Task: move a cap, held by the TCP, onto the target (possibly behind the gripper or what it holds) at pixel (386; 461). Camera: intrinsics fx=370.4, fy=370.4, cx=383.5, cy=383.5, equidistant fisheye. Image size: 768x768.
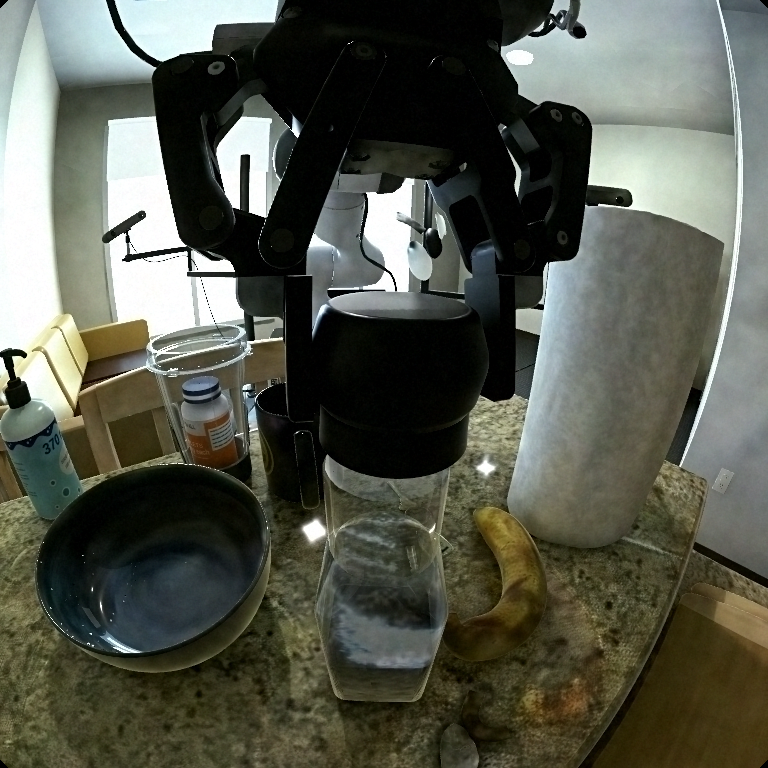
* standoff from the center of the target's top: 12.5 mm
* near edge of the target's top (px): x=384, y=501
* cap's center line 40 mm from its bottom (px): x=400, y=310
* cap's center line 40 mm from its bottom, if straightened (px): x=398, y=310
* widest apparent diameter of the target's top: 123 px
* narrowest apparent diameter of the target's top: 71 px
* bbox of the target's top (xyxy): [325, 430, 448, 501]

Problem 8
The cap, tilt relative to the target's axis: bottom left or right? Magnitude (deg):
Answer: left, 1 deg
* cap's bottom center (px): x=393, y=433

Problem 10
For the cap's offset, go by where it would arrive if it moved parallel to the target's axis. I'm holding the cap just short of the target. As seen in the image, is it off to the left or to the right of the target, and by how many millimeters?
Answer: To the right, 2.0 mm

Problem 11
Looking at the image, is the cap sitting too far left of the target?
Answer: No
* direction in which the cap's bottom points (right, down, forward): [-0.04, 0.91, 0.40]

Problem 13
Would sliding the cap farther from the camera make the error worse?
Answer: No

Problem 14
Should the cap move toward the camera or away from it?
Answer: away
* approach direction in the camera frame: [-0.02, 0.92, 0.39]
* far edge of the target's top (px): x=387, y=429
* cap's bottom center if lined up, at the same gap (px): x=387, y=429
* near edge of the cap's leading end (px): x=392, y=479
